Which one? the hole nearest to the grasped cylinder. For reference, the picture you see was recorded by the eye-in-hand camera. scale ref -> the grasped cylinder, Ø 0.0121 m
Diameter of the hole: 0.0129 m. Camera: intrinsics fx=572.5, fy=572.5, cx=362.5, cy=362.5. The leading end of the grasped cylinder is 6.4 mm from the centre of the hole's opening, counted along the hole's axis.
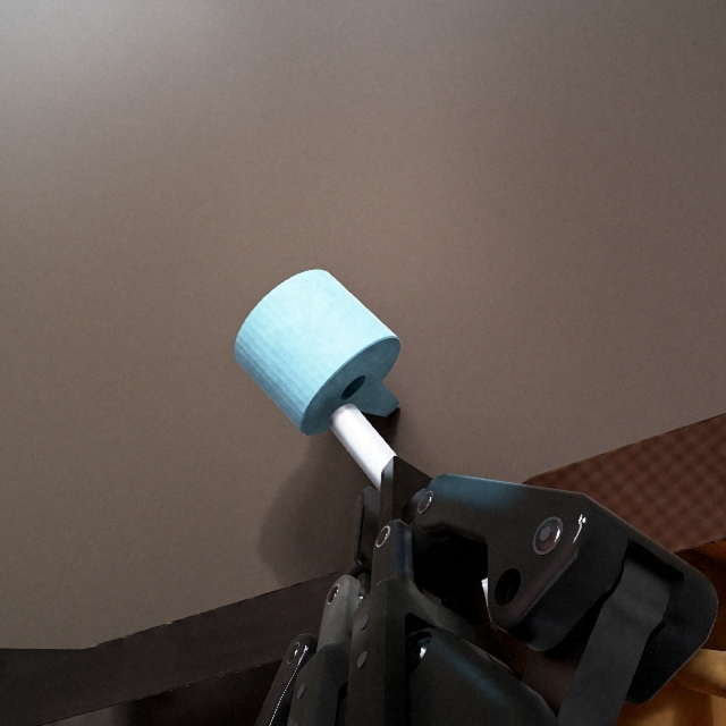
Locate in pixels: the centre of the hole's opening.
(353, 387)

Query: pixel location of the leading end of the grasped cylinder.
(341, 415)

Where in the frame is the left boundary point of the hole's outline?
(340, 399)

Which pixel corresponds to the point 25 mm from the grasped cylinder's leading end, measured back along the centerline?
(382, 465)

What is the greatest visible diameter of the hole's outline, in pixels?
34 px

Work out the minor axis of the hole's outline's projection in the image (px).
10 px

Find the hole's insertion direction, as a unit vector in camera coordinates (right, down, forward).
[-0.68, -0.66, 0.32]

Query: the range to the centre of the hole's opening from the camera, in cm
21.9 cm

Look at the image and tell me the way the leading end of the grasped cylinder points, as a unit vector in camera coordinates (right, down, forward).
[-0.58, -0.65, 0.50]

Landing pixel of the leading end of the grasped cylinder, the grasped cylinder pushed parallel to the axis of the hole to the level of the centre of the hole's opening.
(329, 403)

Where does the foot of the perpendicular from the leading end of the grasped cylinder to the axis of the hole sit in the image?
(364, 399)

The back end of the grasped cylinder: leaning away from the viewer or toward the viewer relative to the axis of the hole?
toward

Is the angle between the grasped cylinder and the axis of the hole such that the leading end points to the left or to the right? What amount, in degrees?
right, 3.9°

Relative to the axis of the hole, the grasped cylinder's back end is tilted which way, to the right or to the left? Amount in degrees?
left, 3.9°

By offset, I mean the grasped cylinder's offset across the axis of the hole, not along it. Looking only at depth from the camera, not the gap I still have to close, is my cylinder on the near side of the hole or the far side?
It's on the near side.

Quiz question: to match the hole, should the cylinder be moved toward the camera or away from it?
Away from it
